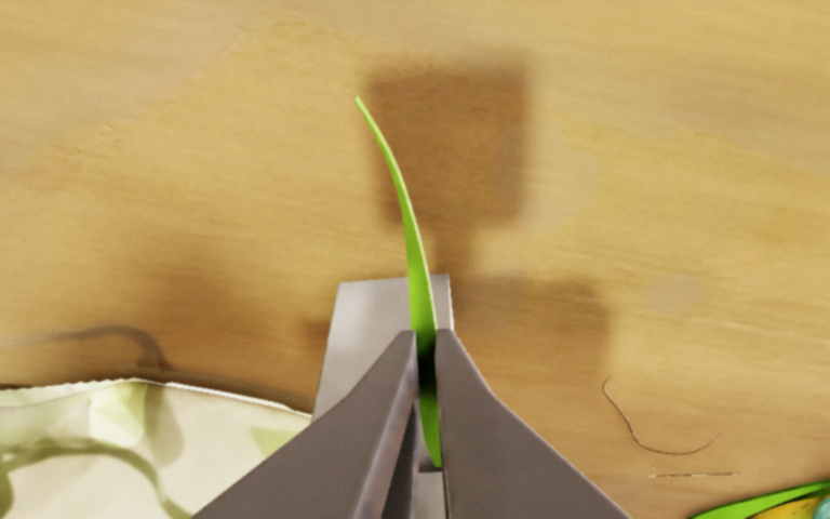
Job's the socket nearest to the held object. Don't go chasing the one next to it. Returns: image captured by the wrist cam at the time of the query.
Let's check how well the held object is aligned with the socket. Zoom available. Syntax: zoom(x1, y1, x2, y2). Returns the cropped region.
zoom(350, 349, 520, 519)
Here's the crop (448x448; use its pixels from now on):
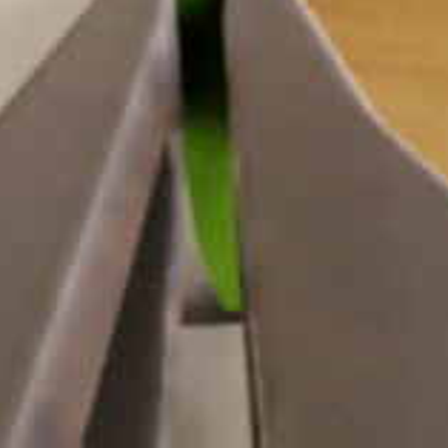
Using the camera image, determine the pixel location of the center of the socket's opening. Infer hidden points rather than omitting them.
(206, 303)
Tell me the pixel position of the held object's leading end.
(236, 302)
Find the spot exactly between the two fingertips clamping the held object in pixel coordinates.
(205, 10)
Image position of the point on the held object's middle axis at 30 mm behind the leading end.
(196, 13)
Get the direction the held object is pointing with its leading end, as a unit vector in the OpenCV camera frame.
[0.12, 0.90, 0.42]
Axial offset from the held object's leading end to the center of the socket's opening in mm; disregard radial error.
2.5 mm
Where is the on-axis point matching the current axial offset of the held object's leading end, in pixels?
(203, 286)
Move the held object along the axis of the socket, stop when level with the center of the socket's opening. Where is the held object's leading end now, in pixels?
(239, 319)
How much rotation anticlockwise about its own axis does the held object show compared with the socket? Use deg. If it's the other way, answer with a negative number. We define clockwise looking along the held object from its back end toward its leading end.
-9.6
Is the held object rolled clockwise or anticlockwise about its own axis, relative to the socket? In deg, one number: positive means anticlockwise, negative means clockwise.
-9.6
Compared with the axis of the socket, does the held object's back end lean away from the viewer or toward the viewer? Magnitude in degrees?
Away, 10.5°
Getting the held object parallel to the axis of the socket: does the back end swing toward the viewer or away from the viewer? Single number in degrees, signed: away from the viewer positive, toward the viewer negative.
-10.5
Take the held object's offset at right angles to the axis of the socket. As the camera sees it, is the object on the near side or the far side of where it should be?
the near side
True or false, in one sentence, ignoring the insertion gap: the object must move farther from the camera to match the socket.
True, it must move farther from the camera.
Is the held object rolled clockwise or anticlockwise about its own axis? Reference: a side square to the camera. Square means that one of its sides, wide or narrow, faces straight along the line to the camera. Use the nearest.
Clockwise
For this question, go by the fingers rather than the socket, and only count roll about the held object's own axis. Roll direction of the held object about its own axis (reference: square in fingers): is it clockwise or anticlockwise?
Clockwise
